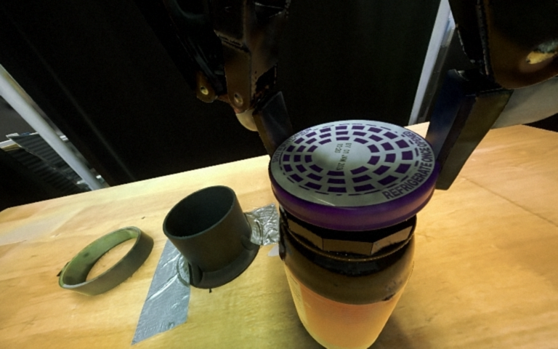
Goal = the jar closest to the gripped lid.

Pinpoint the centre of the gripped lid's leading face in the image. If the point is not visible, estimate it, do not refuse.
[339, 167]
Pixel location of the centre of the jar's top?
[339, 184]
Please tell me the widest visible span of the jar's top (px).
144 px
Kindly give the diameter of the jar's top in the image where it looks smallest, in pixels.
86 px
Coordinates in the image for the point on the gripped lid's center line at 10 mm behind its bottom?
[339, 149]
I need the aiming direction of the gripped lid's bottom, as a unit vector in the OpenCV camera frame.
[0.23, 0.76, 0.60]
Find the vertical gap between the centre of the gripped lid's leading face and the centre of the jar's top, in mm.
6.7 mm
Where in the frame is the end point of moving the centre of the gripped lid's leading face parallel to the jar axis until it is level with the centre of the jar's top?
[339, 179]
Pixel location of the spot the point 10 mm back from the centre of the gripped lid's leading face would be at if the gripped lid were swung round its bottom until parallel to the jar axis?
[340, 148]
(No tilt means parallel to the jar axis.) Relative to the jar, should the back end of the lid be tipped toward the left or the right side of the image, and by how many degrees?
Toward the right side, 2.1 degrees
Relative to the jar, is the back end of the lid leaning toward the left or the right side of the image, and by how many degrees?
Toward the left side, 2.1 degrees
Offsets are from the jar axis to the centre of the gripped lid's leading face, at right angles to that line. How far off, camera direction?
4.4 mm too far from the camera.
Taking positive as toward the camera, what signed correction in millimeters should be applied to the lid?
+4.4 mm
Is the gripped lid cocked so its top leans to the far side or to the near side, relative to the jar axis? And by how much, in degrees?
near side, 5.1°
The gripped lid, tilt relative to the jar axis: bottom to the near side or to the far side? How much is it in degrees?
far side, 5.1°
